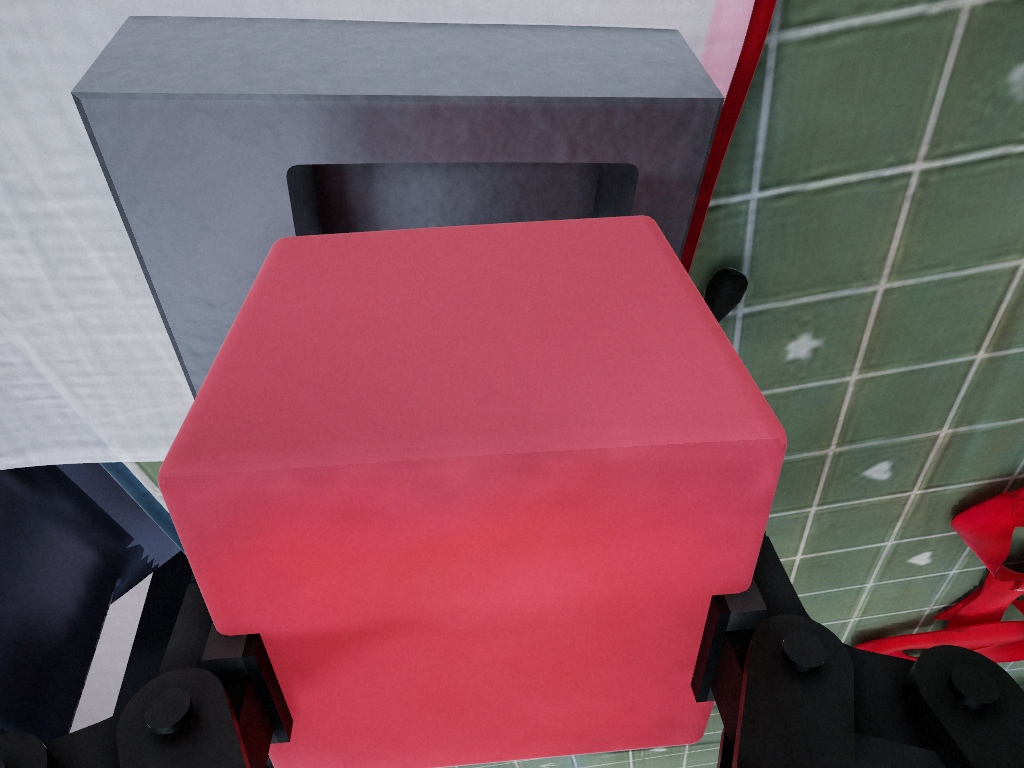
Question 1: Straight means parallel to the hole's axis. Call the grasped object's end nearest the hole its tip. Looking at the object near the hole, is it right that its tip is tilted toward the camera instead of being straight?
No
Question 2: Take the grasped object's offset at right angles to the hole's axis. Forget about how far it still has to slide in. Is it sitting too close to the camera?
Yes
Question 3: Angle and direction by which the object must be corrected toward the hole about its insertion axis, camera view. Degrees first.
3° clockwise
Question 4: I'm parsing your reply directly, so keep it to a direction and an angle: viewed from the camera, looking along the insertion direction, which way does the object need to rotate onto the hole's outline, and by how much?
clockwise 3°
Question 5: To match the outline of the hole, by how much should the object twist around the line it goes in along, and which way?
Clockwise, 3°.
